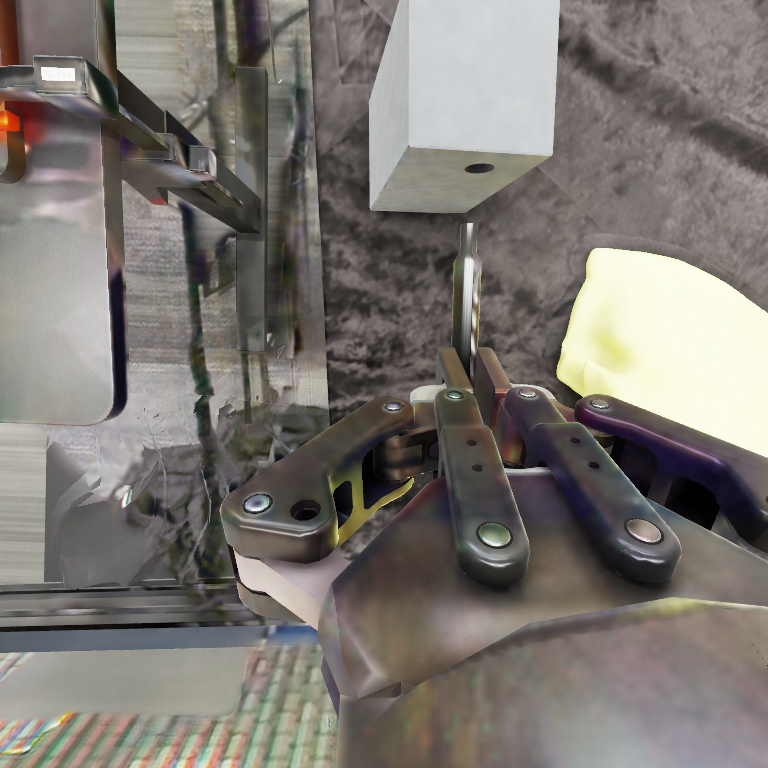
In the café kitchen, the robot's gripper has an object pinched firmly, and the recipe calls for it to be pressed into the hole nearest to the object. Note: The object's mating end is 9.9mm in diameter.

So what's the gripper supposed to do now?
Tilt the object's tail end 4.1° toward the camera, pivoting on its leading end. Shift the object 3 mm right and 2 mm away from the camera. Then guide it straight in.

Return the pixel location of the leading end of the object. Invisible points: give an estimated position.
[469, 224]

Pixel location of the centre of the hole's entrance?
[479, 168]

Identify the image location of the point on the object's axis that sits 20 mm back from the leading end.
[466, 281]

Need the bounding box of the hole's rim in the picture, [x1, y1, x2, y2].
[464, 163, 494, 173]

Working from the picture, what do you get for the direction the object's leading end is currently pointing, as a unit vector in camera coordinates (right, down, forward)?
[0.00, -0.98, -0.22]

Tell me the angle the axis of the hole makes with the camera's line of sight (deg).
72.8

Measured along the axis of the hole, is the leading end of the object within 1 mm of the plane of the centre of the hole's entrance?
No

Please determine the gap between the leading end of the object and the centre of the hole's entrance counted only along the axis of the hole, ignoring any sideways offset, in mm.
19

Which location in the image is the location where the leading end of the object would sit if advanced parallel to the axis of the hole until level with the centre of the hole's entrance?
[470, 166]

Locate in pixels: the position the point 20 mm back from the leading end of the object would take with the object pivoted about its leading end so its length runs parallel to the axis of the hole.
[467, 281]
